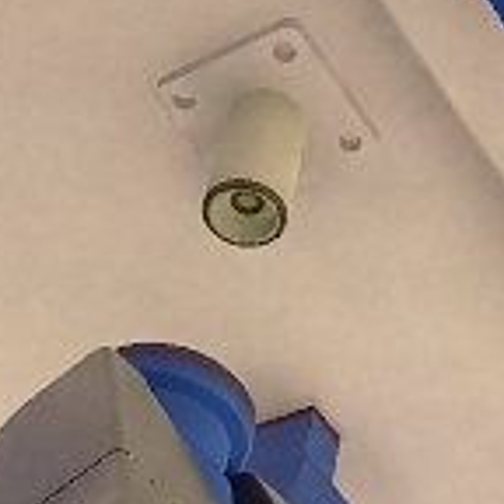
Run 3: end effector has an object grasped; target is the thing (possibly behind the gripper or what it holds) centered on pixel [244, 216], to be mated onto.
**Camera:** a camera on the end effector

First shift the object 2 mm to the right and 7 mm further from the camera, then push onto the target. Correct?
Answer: Yes. It's already straight, so go ahead.
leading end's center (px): (170, 400)
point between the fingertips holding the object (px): (166, 454)
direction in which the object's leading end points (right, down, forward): [0.19, -0.70, 0.68]

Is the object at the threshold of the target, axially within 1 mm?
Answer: no
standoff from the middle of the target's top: 32 mm
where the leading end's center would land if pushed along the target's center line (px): (231, 155)
